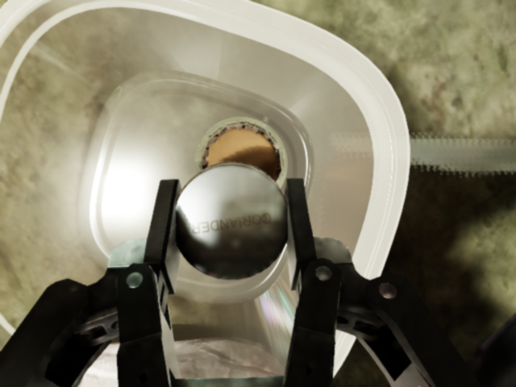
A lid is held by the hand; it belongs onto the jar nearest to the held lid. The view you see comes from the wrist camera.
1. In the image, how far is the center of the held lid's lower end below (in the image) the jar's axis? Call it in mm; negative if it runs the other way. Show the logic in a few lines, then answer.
Leading end at [232, 217], jar at [240, 167]
Gap along the axis ≈ 3.9 mm
Pushed straight on, it lands at [232, 214]
Its miss has a component of 47.9 px down in the image
Scale that way ≈ 2.41 px/mm
Offset = 47.9 / 2.41 = 19.9 mm
=> 19.9
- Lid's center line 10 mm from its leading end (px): [231, 221]
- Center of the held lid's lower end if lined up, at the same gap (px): [240, 167]
